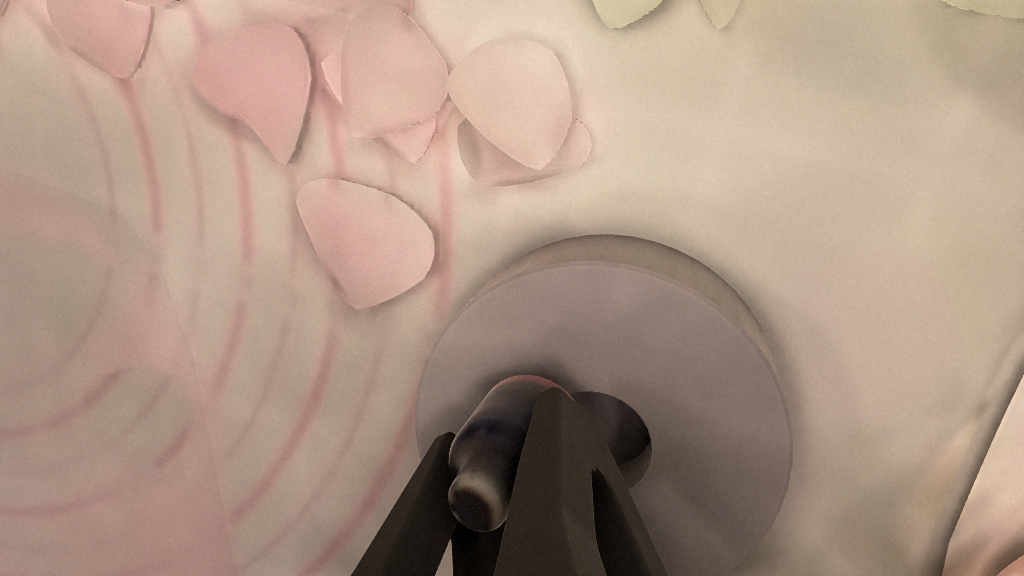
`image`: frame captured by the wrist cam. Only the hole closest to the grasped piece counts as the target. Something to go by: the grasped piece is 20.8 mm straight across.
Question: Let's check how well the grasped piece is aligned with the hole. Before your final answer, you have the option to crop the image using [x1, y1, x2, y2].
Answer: [300, 146, 730, 576]
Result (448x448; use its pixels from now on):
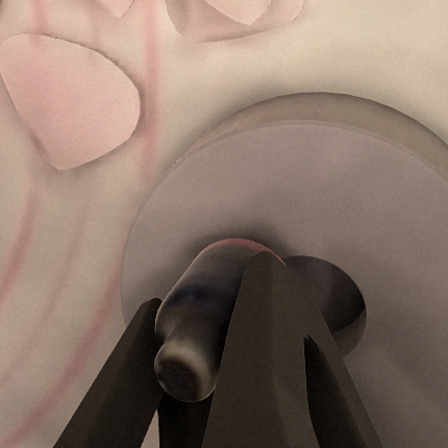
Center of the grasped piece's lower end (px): [241, 291]
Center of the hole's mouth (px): [304, 312]
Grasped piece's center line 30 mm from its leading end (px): [185, 371]
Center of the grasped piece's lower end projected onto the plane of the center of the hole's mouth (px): [246, 282]
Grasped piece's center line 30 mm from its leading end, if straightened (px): [199, 382]
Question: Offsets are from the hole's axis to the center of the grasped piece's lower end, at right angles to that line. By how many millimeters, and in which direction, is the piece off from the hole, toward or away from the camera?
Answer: 1.4 mm toward the camera
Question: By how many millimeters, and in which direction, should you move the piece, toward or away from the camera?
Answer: 1.4 mm away from the camera
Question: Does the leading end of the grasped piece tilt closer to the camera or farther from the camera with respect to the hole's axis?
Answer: Farther
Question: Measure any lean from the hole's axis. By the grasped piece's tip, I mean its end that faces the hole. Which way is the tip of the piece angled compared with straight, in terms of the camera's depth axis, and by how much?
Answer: Away from the camera, 1.5°
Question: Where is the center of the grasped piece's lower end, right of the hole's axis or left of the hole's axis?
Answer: Left
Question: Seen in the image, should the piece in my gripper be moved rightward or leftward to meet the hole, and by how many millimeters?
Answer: Rightward, 12.1 mm
